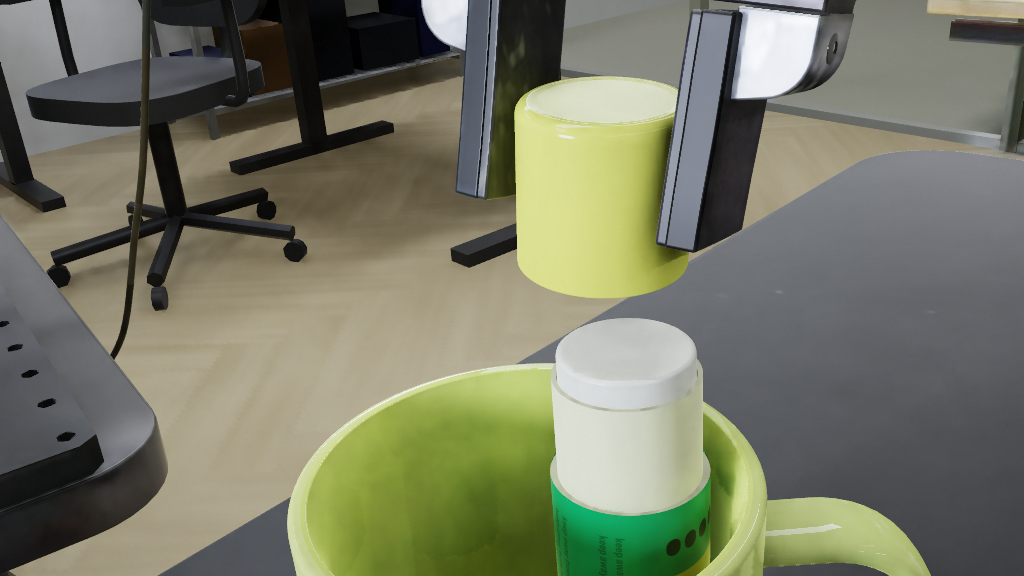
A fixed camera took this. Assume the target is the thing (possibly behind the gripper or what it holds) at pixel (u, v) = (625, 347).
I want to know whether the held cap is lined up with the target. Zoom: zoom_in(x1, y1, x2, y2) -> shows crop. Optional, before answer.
zoom_in(440, 10, 860, 430)
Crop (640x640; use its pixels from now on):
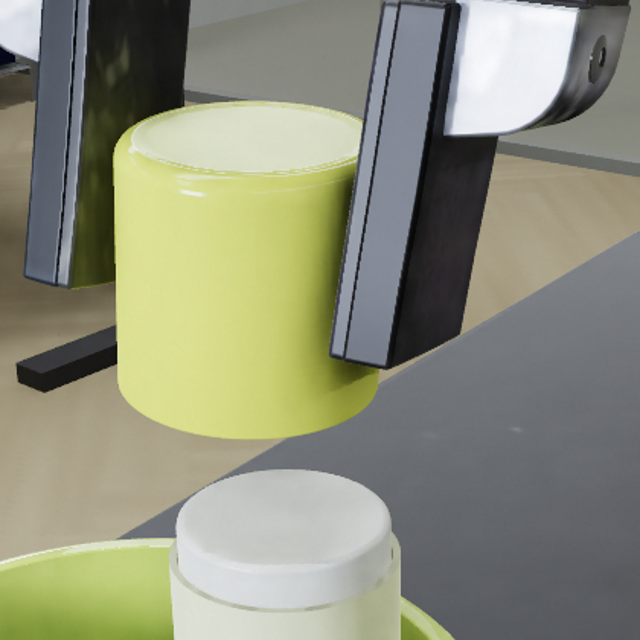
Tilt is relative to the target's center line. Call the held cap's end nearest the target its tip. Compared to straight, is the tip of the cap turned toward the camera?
No
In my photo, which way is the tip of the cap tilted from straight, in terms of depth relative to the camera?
Away from the camera
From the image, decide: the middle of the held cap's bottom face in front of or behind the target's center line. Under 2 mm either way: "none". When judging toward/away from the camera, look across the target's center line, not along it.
Behind
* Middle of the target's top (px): (282, 513)
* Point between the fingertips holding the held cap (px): (236, 316)
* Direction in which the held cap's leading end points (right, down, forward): [0.03, 0.88, 0.47]
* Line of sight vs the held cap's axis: 63.5 degrees
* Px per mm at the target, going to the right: 8.7
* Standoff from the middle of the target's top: 13.0 mm
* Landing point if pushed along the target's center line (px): (250, 475)
